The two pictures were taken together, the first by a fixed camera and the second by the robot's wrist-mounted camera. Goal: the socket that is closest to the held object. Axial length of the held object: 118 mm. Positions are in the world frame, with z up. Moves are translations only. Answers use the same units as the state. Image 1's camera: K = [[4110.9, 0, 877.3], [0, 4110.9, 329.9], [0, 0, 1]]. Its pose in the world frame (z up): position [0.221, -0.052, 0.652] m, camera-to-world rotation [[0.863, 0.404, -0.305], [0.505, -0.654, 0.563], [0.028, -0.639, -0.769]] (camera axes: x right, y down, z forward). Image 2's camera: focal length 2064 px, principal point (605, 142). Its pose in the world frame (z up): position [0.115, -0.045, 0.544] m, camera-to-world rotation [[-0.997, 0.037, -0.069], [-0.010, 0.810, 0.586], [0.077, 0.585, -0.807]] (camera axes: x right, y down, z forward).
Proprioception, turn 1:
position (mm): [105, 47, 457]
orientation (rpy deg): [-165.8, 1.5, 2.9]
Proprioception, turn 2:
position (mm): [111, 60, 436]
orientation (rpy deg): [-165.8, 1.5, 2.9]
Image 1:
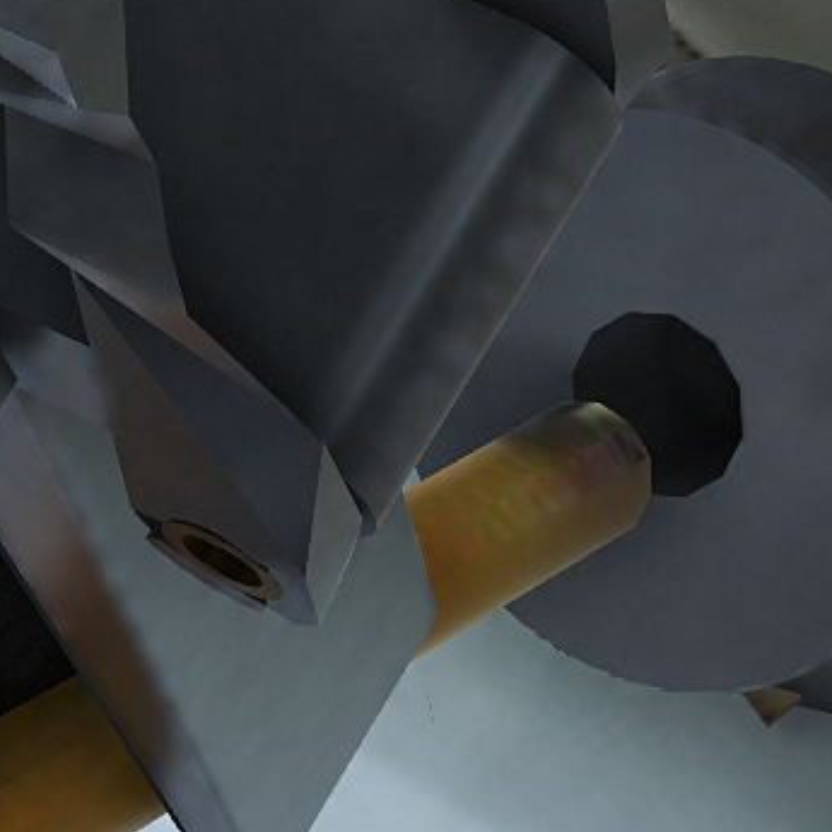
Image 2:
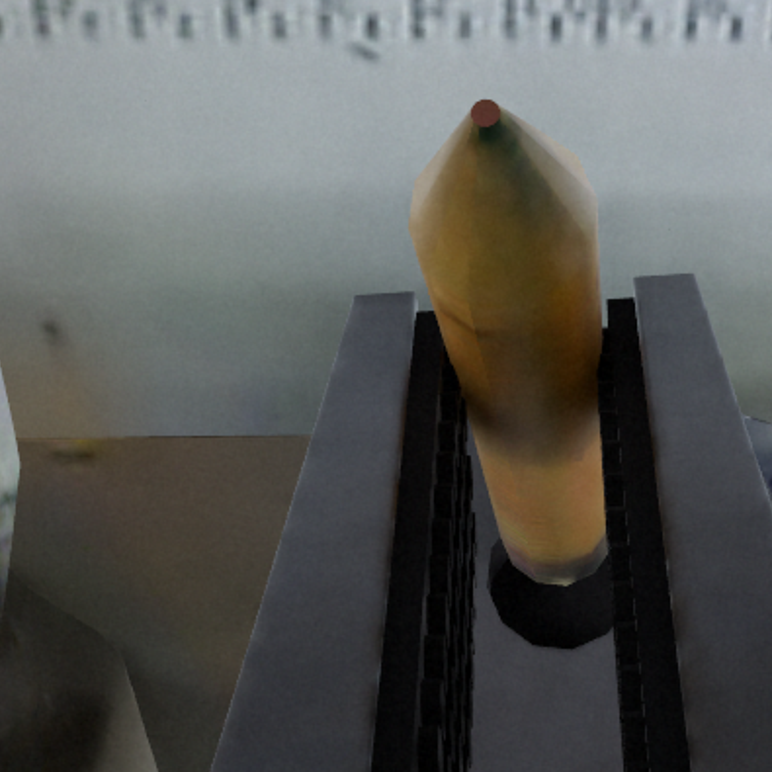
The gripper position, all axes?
[111, 60, 436]

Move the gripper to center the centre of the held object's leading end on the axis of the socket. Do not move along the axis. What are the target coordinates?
[111, 61, 438]

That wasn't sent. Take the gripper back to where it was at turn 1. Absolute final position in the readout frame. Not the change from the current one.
[105, 47, 457]

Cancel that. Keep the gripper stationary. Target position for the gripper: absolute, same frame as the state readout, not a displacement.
[111, 60, 436]
